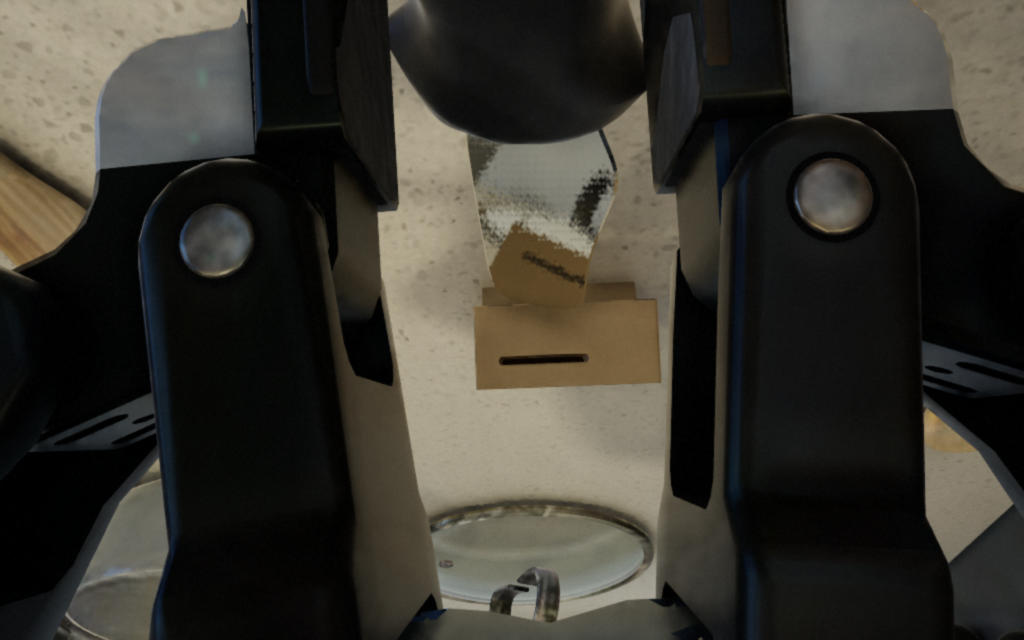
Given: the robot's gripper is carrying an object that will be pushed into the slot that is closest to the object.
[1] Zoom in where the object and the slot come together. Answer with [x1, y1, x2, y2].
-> [420, 190, 660, 430]
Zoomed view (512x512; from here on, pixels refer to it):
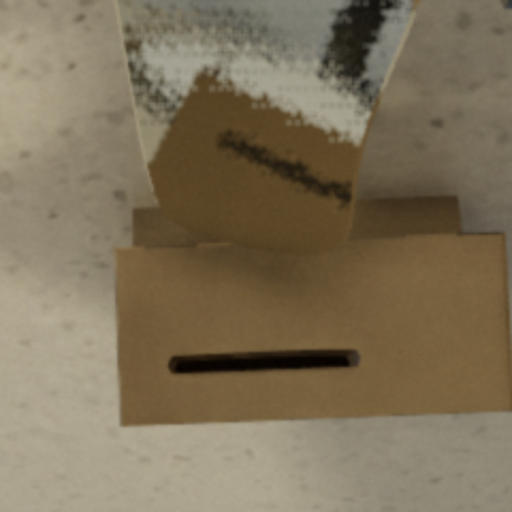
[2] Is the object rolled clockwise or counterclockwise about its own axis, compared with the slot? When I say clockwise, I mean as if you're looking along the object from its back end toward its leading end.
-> Clockwise
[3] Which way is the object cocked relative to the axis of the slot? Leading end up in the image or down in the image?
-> Down
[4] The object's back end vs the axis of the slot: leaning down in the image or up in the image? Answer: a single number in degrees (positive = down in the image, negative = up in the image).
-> -7
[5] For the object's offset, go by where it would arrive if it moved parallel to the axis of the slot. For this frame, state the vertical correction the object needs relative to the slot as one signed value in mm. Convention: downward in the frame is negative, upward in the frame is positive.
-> -17 mm
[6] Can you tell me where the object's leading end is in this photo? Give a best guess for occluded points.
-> (253, 245)
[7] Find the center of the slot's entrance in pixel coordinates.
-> (264, 360)
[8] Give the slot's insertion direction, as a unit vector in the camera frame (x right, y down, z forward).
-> [0.03, 0.08, 1.00]
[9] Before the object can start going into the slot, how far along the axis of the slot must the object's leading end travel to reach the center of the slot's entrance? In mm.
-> Can't tell exactly from nearly end-on: roughly 1 to 29 mm. A look from the side would help.
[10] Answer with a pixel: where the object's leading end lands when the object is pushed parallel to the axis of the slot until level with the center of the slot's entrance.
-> (253, 249)
